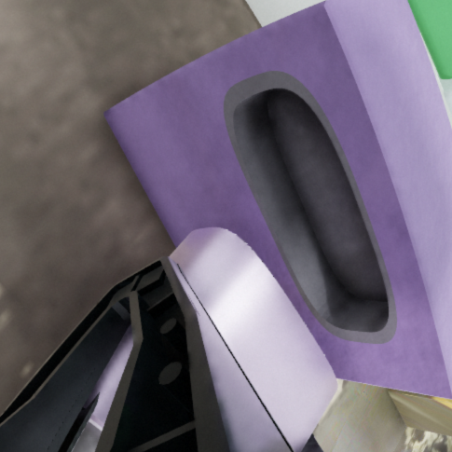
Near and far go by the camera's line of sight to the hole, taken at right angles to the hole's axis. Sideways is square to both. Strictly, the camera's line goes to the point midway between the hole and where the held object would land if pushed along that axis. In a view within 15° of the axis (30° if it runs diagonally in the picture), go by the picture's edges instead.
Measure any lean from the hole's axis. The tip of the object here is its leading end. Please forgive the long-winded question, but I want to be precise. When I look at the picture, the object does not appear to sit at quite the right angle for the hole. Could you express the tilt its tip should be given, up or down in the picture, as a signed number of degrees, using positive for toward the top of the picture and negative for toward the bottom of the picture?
-8°

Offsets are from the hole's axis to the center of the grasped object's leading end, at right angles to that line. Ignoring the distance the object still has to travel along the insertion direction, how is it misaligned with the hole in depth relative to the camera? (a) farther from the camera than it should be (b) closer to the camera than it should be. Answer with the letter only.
a

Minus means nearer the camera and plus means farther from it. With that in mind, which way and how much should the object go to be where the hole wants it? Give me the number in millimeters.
-22 mm

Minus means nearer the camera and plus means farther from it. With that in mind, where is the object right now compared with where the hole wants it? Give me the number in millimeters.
+22 mm

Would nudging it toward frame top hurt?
No

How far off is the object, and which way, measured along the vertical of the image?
8 mm toward the bottom

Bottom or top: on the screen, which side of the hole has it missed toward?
bottom

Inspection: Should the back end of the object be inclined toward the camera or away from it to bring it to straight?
The back end should be inclined 4° toward the camera.

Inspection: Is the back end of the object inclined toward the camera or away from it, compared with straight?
The back end is inclined 4° away from the camera.

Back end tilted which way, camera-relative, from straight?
Away from the camera.
